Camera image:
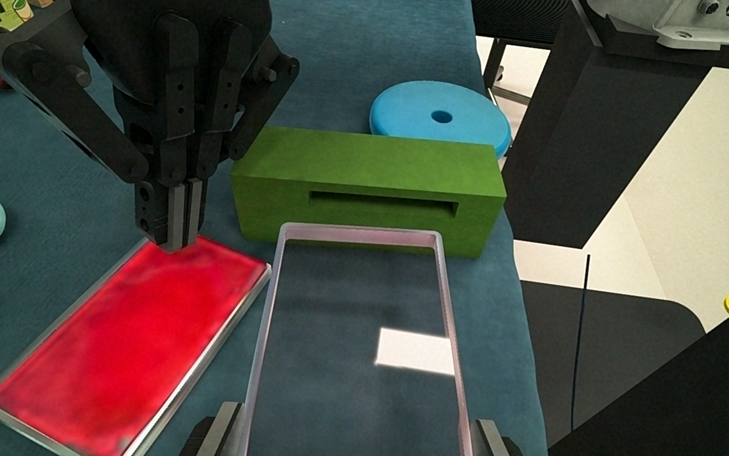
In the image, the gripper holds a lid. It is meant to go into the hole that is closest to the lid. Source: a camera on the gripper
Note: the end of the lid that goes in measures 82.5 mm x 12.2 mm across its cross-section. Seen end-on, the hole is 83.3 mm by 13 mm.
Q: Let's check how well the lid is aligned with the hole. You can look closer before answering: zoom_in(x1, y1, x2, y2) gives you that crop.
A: zoom_in(150, 6, 600, 456)
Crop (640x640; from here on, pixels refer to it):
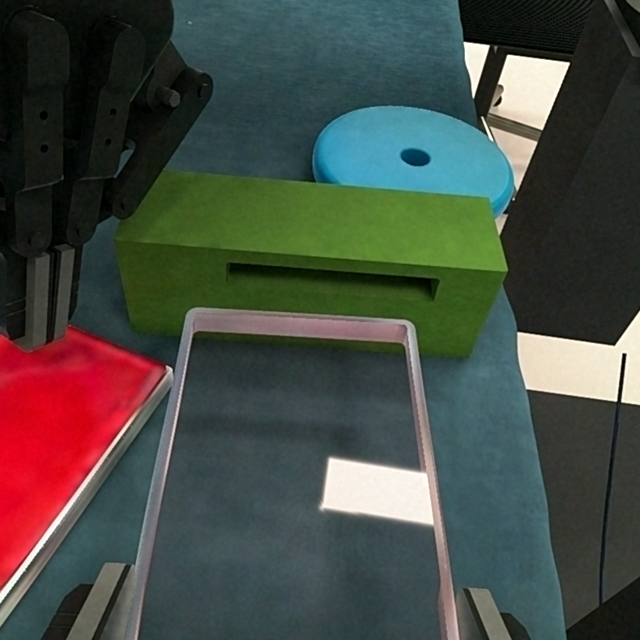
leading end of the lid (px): (300, 322)
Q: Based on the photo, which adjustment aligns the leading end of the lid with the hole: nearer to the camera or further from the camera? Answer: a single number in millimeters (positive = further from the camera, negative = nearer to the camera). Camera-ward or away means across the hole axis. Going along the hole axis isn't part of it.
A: 0.7
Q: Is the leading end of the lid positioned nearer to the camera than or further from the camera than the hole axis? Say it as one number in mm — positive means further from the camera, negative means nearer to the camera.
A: -0.7
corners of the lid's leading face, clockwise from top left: (190, 304), (411, 317), (405, 339), (192, 327)
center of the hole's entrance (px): (332, 282)
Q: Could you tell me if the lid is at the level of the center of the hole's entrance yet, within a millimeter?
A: no
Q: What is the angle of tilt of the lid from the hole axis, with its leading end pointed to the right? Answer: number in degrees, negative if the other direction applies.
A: -1
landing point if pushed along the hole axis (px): (303, 280)
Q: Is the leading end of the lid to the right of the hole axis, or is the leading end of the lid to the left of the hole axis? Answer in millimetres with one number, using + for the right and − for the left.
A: -11.4
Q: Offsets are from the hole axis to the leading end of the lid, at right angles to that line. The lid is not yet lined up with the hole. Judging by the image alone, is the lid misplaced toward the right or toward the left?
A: Toward the left
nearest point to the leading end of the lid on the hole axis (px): (331, 324)
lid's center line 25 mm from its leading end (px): (299, 377)
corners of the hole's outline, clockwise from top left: (225, 261), (440, 278), (433, 301), (226, 285)
